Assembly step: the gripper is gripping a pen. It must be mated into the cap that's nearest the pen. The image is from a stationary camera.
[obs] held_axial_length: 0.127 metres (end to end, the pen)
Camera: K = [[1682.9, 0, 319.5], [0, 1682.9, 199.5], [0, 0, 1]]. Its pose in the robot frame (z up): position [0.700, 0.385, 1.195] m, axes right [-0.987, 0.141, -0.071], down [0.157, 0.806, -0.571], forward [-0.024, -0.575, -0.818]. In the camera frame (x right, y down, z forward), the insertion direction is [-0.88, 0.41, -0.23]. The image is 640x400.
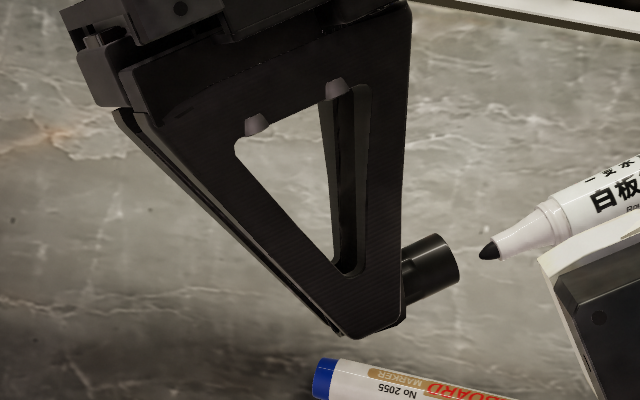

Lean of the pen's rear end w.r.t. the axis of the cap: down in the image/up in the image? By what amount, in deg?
1 degree down

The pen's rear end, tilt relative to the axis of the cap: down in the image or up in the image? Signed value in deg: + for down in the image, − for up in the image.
1

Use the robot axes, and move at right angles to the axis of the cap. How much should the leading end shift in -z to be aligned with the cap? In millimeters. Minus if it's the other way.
-3

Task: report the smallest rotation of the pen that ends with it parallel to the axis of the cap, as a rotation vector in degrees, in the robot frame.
[1, -3, 3]

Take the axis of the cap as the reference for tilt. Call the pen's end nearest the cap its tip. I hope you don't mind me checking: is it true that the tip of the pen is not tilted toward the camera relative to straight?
Yes

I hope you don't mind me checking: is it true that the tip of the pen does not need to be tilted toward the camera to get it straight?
No

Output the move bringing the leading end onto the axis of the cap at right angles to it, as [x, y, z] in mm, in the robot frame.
[0.8, -2.4, 2.7]
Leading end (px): [479, 257]
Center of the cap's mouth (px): [446, 257]
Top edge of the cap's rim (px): [435, 236]
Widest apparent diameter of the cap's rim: 48 px
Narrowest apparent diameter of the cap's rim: 14 px
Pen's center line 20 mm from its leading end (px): [547, 225]
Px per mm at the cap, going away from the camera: 1.1
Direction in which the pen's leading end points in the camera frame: [-0.90, 0.40, -0.16]
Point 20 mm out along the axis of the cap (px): [513, 225]
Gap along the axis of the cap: 8 mm
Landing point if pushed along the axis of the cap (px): [451, 270]
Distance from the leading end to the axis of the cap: 4 mm
